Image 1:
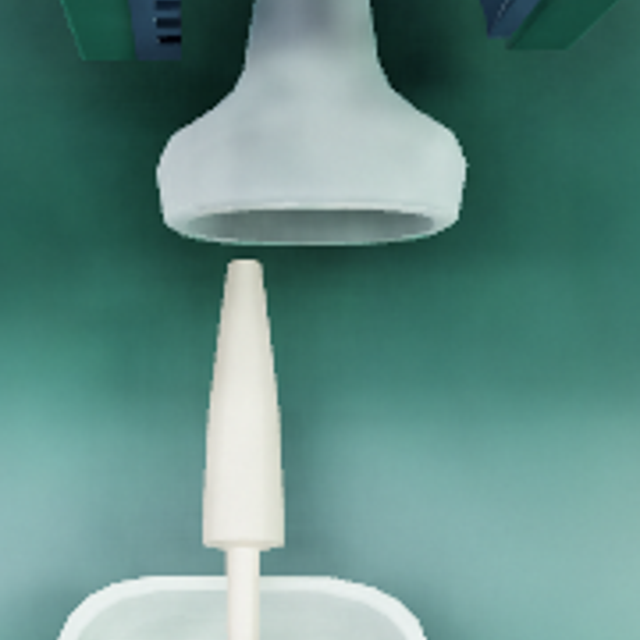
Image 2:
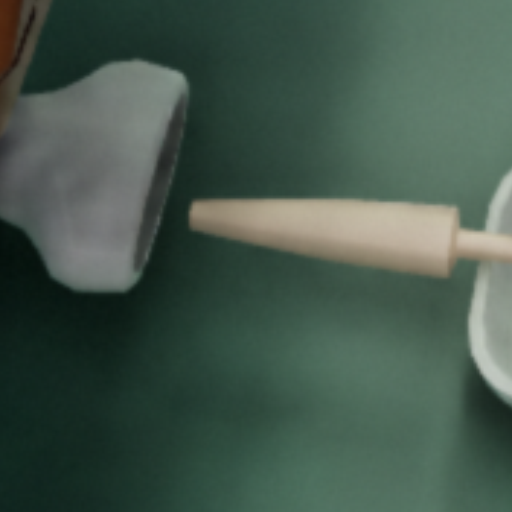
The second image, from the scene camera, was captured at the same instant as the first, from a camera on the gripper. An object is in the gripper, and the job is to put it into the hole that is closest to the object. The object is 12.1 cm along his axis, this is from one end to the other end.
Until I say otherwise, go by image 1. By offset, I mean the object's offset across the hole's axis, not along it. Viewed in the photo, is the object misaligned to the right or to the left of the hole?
Left
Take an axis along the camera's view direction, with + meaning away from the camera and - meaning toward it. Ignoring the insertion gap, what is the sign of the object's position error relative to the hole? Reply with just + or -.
-
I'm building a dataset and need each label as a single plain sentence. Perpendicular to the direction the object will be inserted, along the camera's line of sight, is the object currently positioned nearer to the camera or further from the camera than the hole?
It is positioned nearer to the camera.
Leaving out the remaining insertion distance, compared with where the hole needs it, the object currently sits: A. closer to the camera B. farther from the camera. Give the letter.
A
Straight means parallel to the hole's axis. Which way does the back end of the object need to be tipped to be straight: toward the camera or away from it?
The back end needs to be tipped away from the camera.
